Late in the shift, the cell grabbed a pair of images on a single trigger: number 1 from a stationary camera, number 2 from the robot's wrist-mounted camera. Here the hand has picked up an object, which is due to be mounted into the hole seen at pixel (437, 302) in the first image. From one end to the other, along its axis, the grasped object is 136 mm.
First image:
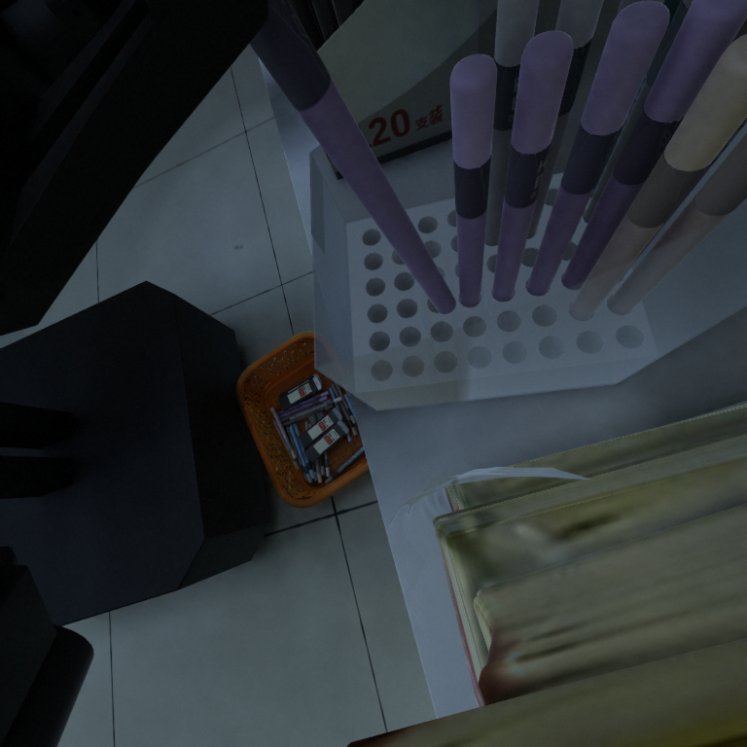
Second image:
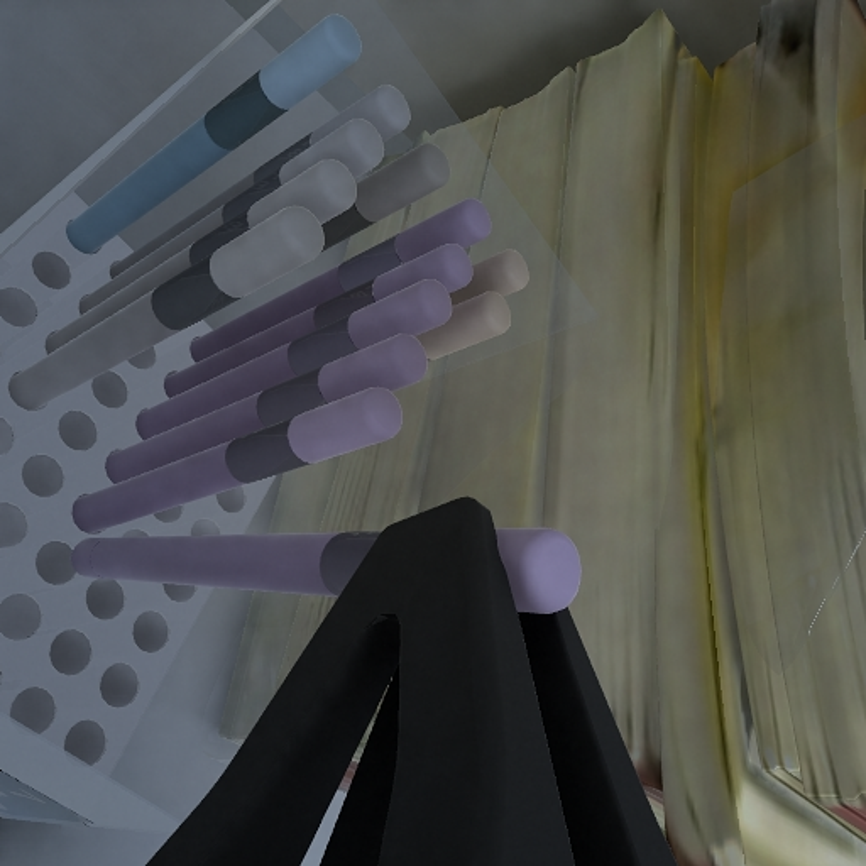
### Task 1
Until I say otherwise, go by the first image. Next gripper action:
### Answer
Tilt the object's back end 12 degrees right, pivoting on its leading end. Move the object 4 mm left and 4 mm farther from the camera. Then guide it straight in.
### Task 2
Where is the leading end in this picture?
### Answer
(446, 306)
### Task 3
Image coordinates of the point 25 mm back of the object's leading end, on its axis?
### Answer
(429, 277)
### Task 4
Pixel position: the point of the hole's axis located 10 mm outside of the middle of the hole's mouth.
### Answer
(436, 292)
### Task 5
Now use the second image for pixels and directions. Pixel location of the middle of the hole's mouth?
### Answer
(57, 562)
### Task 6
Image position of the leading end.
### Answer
(88, 557)
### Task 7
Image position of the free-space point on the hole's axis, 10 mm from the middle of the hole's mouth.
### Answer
(80, 556)
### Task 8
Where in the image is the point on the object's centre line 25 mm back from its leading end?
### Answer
(133, 558)
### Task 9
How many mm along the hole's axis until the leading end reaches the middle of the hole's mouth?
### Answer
3 mm
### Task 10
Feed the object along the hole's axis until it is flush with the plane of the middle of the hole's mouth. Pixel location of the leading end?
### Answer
(81, 559)
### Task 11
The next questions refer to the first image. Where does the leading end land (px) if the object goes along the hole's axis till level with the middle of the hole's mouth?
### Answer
(447, 309)
